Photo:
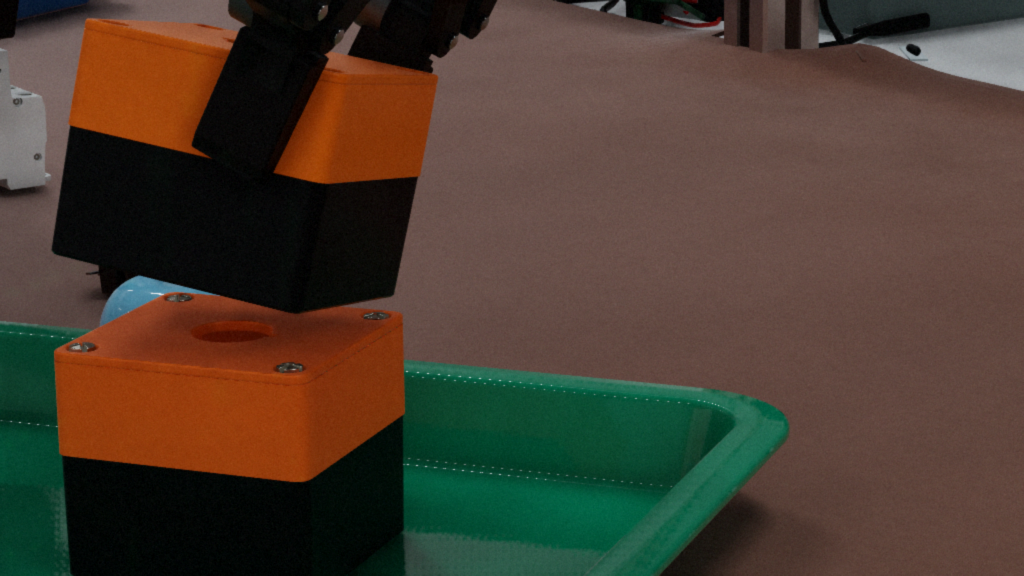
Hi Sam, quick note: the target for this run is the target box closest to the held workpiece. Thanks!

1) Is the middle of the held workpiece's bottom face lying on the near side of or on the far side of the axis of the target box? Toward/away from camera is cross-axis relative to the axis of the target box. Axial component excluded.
Near side
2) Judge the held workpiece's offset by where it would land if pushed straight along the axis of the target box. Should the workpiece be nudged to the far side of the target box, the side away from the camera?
Yes
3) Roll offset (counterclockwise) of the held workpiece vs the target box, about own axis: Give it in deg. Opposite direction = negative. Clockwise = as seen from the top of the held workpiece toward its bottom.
0
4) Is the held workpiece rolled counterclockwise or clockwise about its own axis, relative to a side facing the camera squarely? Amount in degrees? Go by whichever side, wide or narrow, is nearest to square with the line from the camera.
24° clockwise
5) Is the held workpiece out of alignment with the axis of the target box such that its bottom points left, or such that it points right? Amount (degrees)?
12° left
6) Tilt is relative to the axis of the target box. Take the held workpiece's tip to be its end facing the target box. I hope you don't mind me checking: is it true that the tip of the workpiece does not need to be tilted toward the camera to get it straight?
Yes
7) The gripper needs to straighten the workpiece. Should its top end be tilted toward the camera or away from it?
toward
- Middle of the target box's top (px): (231,331)
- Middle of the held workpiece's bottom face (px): (226,275)
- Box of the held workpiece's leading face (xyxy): [46, 239, 397, 315]
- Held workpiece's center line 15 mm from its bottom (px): (235,223)
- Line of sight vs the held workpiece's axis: 81°
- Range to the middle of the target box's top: 80.6 cm
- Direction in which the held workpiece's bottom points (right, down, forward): [-0.19, 0.97, 0.14]
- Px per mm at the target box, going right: 3.6
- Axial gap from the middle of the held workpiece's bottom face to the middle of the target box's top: 17.0 mm
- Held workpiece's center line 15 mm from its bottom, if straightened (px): (224,223)
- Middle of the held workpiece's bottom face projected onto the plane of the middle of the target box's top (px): (228,333)
